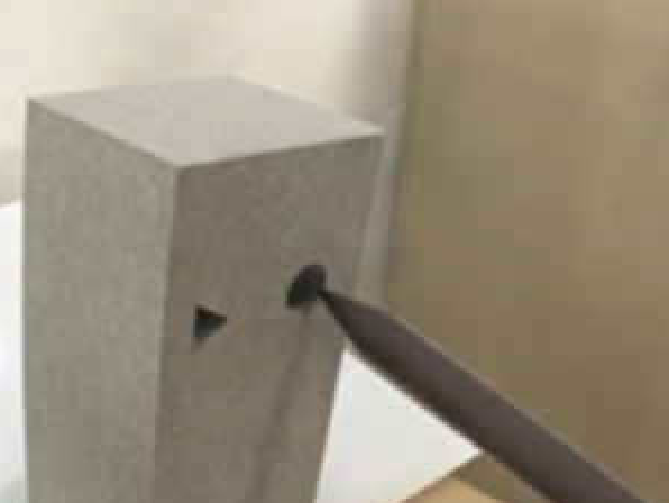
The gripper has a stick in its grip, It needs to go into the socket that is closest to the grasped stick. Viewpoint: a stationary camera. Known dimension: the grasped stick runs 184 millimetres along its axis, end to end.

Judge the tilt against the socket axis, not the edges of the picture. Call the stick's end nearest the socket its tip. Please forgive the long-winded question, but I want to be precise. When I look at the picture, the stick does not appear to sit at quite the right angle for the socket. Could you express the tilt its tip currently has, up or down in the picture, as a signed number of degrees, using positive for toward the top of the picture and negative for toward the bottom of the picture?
+8°
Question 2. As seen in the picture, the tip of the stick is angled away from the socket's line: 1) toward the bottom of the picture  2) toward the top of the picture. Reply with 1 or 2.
2
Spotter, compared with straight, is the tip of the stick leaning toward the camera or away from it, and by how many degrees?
Away from the camera, 4°
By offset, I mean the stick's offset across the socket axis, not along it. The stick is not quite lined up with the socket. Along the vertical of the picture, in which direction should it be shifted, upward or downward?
Downward
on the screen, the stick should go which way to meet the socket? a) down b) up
a
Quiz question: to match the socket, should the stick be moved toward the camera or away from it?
Toward it
